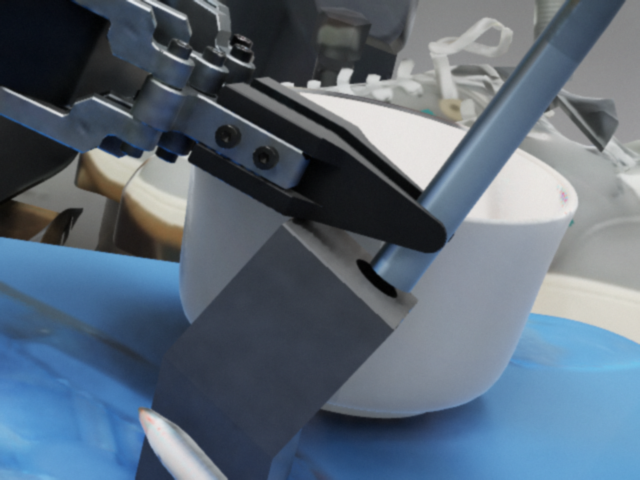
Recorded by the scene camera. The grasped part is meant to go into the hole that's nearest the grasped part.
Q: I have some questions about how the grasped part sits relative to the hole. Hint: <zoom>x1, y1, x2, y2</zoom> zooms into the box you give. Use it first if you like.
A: <zoom>340, 90, 560, 310</zoom>
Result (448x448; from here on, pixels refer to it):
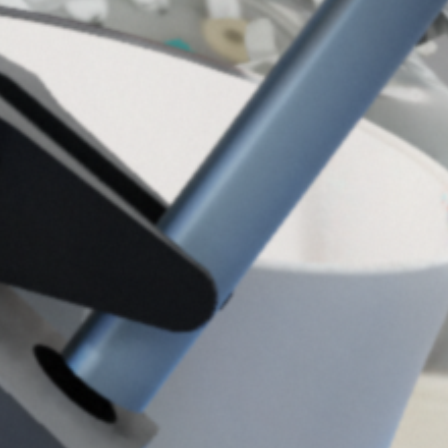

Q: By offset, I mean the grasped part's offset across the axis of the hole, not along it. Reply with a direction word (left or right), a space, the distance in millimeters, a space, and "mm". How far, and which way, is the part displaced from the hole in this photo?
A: right 2.1 mm

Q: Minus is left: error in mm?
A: 2.1 mm

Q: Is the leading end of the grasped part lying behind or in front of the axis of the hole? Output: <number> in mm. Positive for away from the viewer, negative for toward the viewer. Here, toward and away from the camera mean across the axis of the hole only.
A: -0.6
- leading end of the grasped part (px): (102, 380)
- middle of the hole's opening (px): (75, 383)
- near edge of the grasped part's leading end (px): (94, 390)
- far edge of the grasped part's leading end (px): (110, 371)
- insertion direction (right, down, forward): [-0.65, 0.71, 0.27]
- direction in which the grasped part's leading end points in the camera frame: [-0.57, 0.78, 0.25]
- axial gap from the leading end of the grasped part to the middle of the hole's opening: 2.7 mm
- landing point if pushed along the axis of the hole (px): (87, 397)
